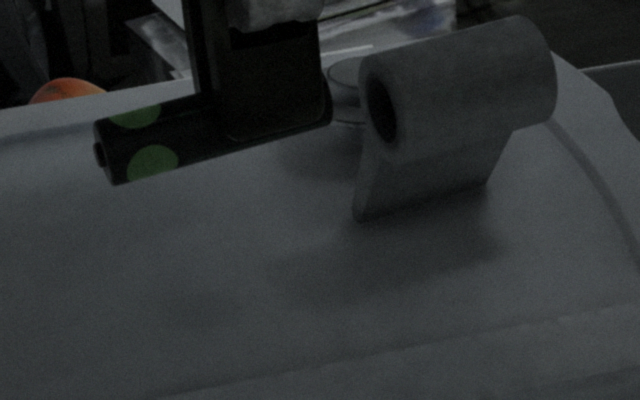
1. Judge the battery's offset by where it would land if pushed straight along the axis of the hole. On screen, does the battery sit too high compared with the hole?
Yes
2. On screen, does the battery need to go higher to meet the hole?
No
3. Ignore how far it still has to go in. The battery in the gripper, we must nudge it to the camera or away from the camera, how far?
Away from the camera, 3.8 mm.
